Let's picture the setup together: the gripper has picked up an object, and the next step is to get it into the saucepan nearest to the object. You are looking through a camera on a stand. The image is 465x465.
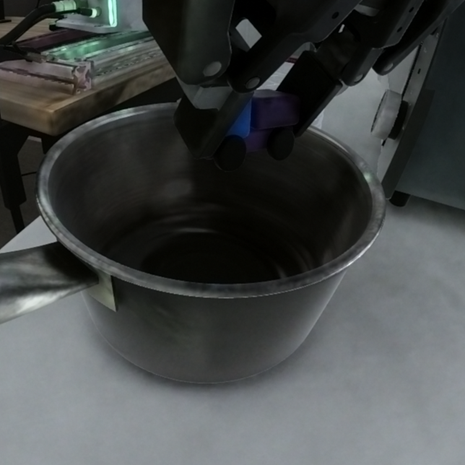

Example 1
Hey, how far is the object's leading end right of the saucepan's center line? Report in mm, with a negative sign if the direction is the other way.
+11.6

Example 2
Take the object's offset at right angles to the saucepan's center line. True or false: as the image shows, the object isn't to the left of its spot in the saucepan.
True

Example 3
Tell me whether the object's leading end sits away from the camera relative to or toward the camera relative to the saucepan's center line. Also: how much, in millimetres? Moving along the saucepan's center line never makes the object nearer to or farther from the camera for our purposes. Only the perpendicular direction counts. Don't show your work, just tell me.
toward, 1.0 mm

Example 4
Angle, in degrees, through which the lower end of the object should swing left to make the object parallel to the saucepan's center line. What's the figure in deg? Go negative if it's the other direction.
+3

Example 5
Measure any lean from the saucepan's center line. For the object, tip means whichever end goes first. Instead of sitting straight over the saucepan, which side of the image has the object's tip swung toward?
Right

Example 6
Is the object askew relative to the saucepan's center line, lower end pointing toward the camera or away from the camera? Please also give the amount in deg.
toward, 9°

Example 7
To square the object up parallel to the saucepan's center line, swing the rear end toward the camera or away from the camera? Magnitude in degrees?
toward, 9°
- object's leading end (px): [240, 157]
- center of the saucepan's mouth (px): [213, 160]
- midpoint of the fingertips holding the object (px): [237, 133]
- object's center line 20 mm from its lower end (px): [242, 113]
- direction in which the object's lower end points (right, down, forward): [-0.02, 0.94, 0.33]
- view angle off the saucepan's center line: 62°
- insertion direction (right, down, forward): [-0.05, 0.88, 0.48]
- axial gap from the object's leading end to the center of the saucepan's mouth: 3.4 mm
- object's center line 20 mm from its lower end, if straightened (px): [245, 115]
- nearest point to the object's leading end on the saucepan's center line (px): [214, 154]
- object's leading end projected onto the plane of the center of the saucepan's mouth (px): [239, 164]
